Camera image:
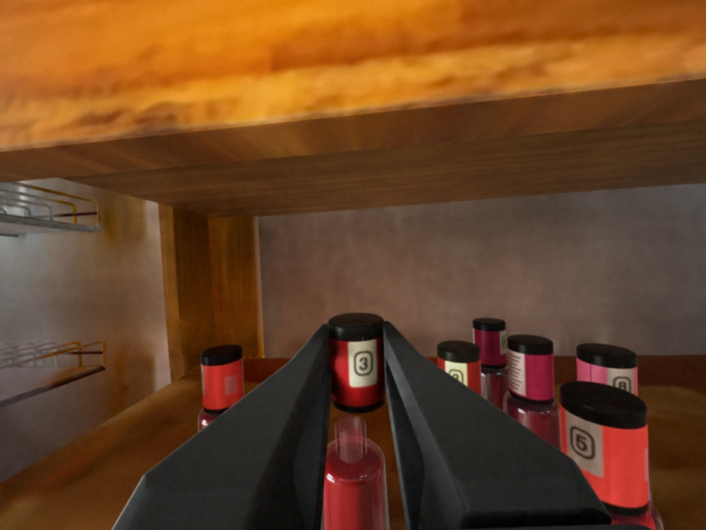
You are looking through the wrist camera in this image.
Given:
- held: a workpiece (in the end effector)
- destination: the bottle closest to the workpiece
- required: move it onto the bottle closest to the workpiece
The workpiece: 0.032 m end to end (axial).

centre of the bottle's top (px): [350, 424]
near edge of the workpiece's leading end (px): [359, 413]
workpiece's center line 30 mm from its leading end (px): [356, 323]
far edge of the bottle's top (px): [350, 415]
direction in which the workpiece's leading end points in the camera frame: [0.03, 1.00, 0.06]
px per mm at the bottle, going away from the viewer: 1.4
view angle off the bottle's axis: 60°
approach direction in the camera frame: [0.04, 1.00, 0.01]
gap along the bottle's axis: 14.4 mm
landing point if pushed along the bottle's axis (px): [360, 433]
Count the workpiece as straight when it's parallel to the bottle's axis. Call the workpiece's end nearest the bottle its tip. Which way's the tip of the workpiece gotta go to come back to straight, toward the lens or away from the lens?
Toward
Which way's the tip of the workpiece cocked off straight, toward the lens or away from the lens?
Away
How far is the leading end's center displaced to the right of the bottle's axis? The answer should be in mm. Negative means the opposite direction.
+3.9
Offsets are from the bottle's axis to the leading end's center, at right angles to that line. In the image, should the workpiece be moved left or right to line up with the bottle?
Left
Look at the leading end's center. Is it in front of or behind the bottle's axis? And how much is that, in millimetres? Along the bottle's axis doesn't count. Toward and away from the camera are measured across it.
in front, 6.8 mm
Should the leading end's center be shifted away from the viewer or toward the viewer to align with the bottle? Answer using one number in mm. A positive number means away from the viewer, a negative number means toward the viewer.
+6.8
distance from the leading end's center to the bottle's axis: 7.9 mm
